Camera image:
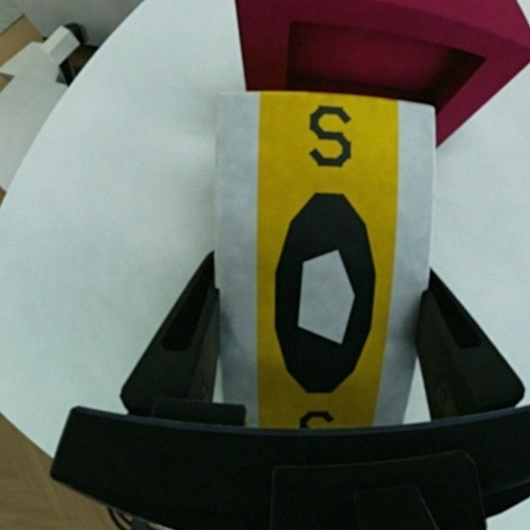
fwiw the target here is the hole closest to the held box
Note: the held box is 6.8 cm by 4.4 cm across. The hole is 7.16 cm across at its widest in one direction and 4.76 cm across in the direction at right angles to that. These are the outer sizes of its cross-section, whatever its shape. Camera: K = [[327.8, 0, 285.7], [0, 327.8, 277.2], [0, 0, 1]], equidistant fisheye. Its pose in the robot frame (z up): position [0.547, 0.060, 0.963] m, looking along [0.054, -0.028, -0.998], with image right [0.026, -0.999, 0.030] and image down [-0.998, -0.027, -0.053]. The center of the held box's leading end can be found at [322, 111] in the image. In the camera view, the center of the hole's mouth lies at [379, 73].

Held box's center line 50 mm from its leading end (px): [320, 247]
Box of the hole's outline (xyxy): [284, 20, 487, 116]
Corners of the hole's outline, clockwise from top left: [289, 20], [487, 58], [436, 116], [284, 98]
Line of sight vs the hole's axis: 51.5 deg
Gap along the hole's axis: 19 mm
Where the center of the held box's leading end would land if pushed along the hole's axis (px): [322, 72]
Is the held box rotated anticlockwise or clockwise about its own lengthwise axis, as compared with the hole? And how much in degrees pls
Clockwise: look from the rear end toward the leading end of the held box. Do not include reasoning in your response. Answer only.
Anticlockwise, 1.8 deg
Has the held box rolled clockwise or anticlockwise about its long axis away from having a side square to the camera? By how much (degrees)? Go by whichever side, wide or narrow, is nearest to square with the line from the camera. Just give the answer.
Clockwise, 6.0 deg
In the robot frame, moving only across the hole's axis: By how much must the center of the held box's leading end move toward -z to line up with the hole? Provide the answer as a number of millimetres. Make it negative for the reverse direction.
-3
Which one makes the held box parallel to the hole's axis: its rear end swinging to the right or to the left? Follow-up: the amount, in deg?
Right, 3.0 deg
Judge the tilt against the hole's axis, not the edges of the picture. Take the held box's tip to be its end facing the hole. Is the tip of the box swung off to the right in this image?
Yes.
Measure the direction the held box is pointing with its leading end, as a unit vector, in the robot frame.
[0.96, 0.01, 0.27]
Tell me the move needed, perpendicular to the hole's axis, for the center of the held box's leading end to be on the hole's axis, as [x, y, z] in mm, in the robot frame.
[0.0, -22.1, 3.2]
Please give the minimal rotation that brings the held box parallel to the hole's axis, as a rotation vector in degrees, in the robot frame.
[0, 15, -1]
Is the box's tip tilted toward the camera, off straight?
Yes.
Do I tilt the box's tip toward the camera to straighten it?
No.
